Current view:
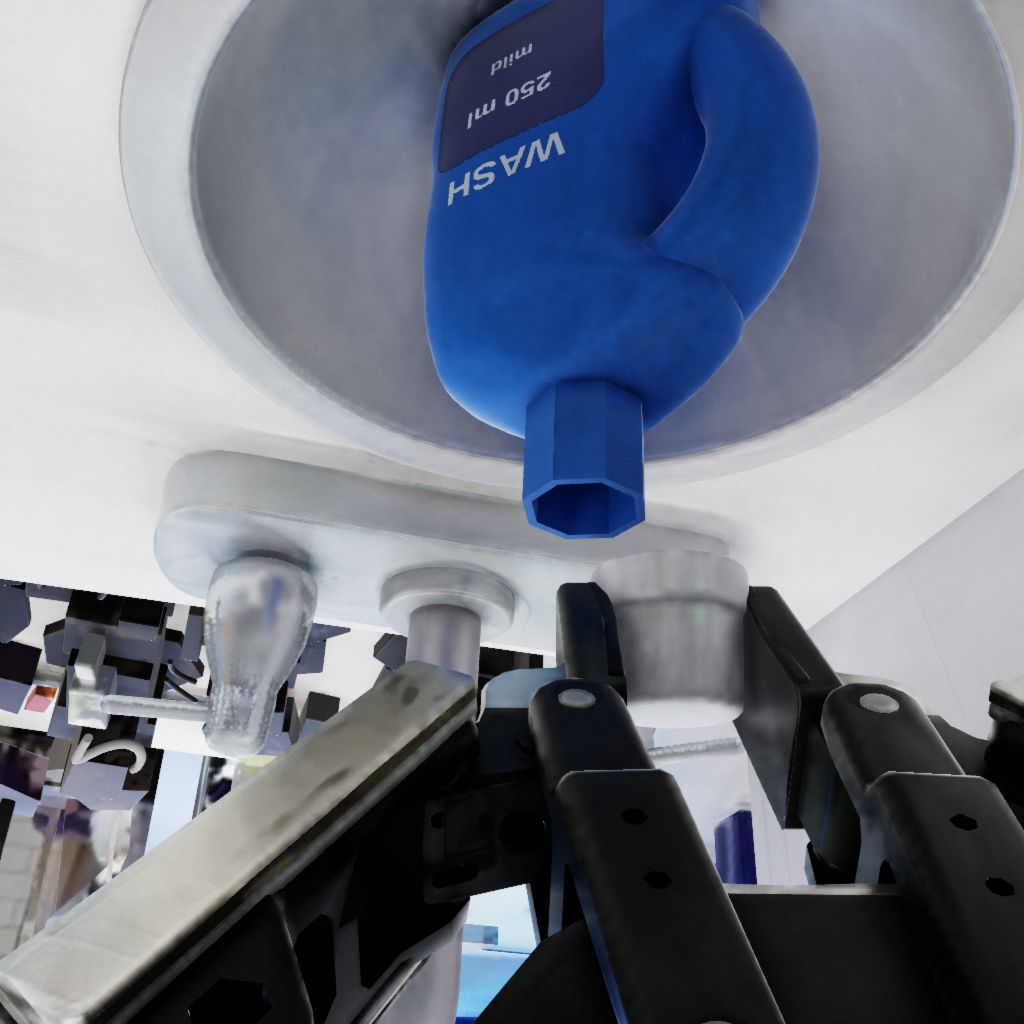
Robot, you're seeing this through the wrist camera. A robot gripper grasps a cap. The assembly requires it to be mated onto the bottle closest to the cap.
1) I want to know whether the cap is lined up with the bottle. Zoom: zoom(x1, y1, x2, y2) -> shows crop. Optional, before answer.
zoom(360, 360, 810, 810)
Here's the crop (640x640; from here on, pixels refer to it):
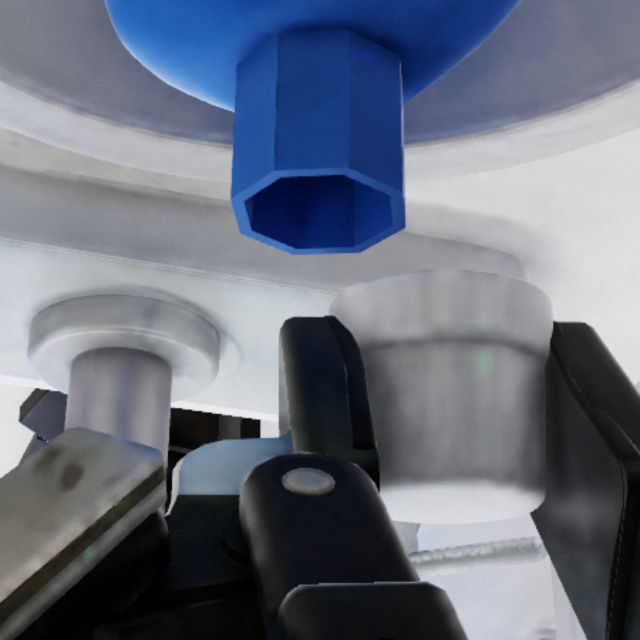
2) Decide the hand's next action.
Tilt the cap's rear end 7.4 degrees closer to the camera, pivoting on its leading end. Move the cap 13.2 mm left and 11.6 mm closer to the camera. Then slide it straight on.
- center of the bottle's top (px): (319, 214)
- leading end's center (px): (439, 307)
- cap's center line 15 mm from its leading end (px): (443, 434)
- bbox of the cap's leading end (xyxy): [328, 267, 551, 341]
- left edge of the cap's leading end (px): (328, 308)
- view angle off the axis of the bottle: 59.5 degrees
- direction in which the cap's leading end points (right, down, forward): [0.03, -0.92, 0.39]
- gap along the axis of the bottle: 5.9 mm
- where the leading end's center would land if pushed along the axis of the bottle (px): (437, 262)
